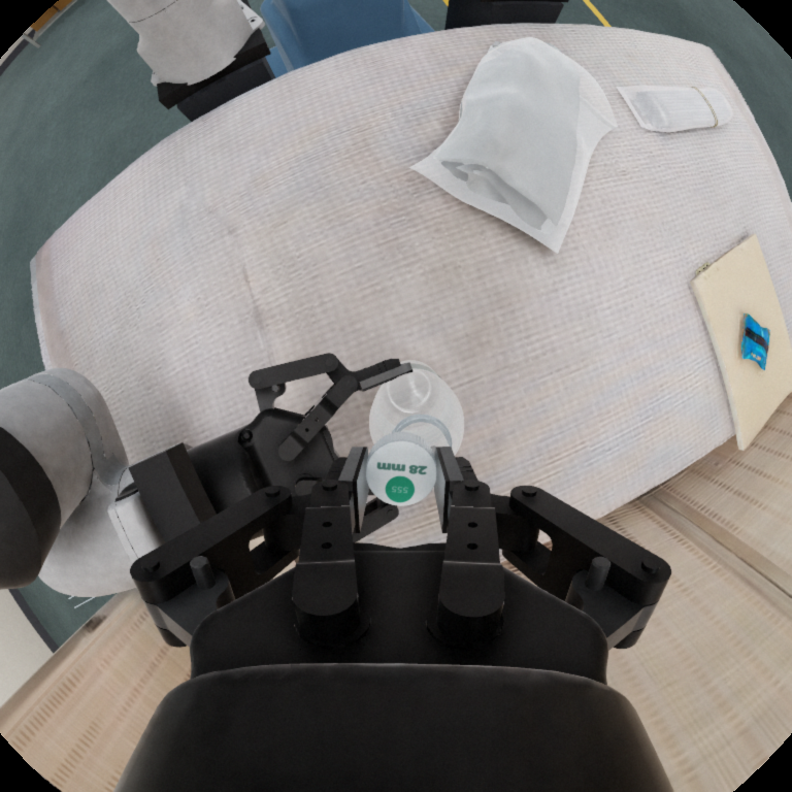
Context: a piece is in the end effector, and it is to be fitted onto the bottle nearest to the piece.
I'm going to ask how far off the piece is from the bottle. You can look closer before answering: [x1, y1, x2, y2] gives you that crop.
[300, 360, 480, 540]
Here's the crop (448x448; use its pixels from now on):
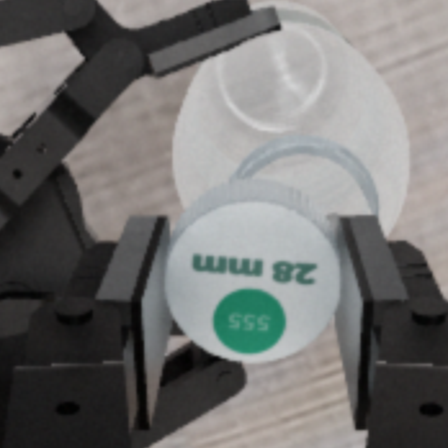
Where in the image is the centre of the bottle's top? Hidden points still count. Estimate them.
[305, 237]
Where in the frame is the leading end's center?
[253, 258]
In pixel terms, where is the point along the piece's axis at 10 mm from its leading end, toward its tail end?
[253, 277]
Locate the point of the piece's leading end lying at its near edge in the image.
[245, 176]
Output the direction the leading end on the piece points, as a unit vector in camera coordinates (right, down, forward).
[0.01, -0.14, 0.99]
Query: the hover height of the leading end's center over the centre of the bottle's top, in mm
4.2
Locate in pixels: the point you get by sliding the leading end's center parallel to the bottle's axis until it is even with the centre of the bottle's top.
[253, 251]
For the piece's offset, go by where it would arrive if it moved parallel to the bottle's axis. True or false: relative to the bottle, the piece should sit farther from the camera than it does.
False
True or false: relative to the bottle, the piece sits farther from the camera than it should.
True
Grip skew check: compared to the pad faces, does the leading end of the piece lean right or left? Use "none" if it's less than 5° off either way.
none
